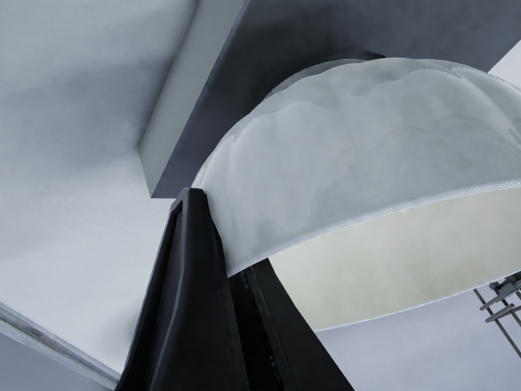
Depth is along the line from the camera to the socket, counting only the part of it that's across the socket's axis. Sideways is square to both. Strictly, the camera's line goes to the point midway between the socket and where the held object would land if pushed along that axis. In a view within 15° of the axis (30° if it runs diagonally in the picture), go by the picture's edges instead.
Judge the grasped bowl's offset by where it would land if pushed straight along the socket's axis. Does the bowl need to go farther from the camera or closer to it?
Farther from the camera, by 16.0 mm.
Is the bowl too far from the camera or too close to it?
Too close to the camera, by 16.0 mm.
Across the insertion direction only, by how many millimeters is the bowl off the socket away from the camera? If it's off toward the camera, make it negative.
-16.0 mm
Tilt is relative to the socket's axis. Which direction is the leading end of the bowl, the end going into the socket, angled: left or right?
right
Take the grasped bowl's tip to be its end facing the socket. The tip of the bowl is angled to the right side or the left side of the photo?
It is angled to the right side.
